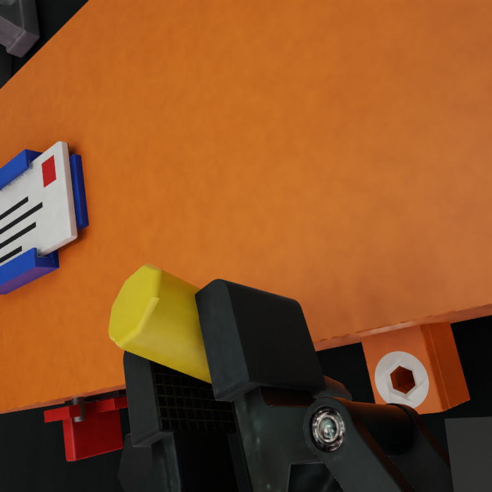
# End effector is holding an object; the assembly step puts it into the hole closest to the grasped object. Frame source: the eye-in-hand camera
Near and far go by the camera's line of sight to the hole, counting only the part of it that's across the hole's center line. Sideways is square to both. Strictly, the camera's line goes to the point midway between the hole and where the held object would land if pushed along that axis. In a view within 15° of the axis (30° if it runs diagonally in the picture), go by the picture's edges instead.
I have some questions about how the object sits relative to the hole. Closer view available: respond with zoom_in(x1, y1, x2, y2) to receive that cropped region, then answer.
zoom_in(290, 300, 450, 460)
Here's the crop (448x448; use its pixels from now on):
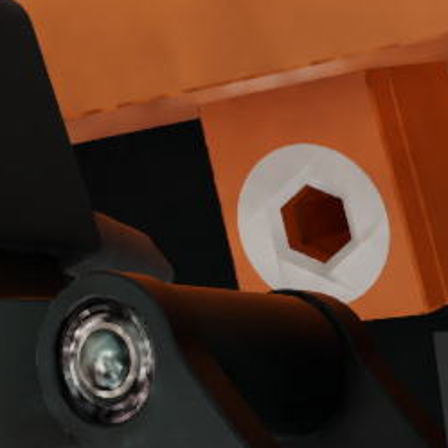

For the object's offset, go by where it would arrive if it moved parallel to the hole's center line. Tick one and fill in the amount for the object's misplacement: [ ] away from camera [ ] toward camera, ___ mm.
Toward camera, 2 mm

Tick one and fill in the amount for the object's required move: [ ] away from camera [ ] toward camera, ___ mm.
Away from camera, 2 mm

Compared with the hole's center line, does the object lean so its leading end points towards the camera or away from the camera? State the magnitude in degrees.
3° towards

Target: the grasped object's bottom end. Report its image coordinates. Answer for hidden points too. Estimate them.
[163, 278]

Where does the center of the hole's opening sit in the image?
[311, 225]

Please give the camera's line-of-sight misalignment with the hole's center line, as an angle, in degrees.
26

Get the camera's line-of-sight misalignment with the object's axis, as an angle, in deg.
42

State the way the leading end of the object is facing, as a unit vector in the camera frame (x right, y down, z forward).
[0.73, 0.43, 0.52]

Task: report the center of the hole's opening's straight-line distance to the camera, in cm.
15.1 cm

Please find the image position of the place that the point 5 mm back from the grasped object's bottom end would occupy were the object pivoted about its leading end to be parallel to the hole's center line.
[130, 288]

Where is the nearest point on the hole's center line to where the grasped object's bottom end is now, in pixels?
[142, 272]

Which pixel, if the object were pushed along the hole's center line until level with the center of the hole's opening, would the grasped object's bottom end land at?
[329, 230]
